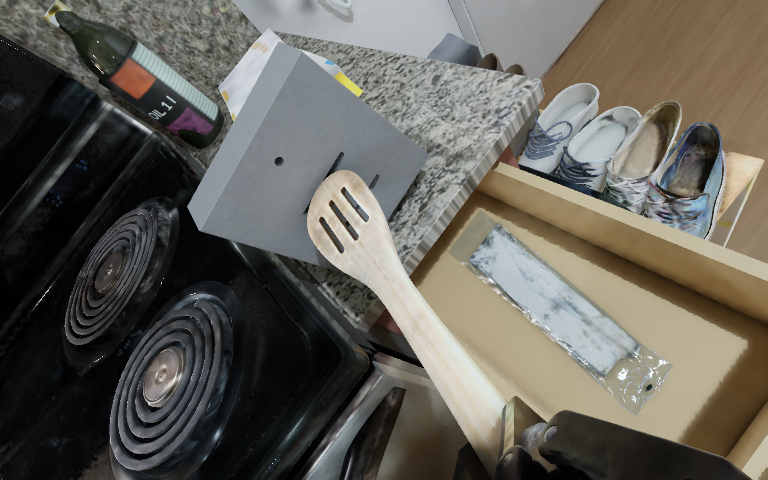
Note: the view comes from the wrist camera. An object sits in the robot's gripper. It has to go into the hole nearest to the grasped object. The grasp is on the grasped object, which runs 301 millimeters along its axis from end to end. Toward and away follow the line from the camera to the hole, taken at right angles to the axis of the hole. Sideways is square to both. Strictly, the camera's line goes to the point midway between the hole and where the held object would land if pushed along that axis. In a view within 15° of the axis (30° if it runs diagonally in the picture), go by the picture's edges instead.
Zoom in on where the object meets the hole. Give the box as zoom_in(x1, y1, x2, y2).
zoom_in(230, 120, 510, 400)
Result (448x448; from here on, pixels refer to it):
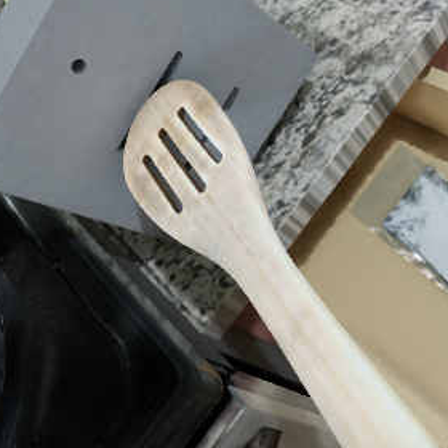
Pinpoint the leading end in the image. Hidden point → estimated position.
(144, 106)
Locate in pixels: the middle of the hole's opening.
(151, 103)
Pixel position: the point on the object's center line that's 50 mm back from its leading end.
(185, 164)
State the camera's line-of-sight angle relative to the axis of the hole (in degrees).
36.8 deg
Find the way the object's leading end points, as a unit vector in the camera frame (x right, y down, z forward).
[-0.45, -0.59, 0.67]
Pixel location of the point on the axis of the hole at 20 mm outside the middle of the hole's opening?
(171, 121)
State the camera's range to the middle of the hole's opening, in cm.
30.3 cm
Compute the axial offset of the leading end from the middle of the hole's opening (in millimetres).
3.0 mm
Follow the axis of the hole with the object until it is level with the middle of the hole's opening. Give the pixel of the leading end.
(142, 104)
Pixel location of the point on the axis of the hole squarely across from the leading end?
(154, 106)
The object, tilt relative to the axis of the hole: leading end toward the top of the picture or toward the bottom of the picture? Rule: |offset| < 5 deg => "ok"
up
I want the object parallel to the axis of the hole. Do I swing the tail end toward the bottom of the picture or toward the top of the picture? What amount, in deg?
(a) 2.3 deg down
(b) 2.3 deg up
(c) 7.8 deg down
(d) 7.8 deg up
d
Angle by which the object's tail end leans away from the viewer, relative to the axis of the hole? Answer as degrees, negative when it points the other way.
-1.4
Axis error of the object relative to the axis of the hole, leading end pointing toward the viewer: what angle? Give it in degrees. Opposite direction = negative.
-1.4
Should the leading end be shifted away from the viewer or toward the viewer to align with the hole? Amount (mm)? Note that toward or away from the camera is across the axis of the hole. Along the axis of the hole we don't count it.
away, 3.9 mm
